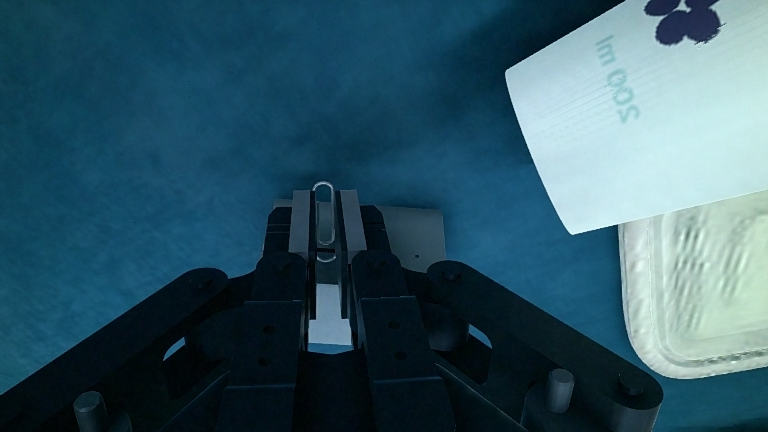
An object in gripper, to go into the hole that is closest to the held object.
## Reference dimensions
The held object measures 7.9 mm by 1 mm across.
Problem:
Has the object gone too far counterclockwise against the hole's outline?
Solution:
Yes
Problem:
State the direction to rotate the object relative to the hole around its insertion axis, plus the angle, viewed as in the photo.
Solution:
clockwise, 8°
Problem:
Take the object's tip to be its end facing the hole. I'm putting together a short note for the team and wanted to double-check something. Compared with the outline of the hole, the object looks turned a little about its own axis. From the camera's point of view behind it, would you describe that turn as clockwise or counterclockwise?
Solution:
Counterclockwise
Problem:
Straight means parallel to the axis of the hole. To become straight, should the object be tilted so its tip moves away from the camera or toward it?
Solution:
It should be tilted so its tip moves away from the camera.
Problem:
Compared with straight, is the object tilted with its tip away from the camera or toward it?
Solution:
It's tilted with its tip toward the camera.
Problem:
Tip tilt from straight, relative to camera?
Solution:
12° toward the camera.
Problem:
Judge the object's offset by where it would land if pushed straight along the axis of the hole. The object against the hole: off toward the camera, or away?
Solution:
toward the camera
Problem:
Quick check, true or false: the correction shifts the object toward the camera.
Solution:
False
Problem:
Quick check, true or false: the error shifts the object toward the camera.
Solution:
True
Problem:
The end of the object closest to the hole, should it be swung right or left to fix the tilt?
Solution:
It should be swung left.
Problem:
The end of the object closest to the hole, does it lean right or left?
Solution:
It leans right.
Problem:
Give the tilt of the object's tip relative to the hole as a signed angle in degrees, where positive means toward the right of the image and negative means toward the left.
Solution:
+2°
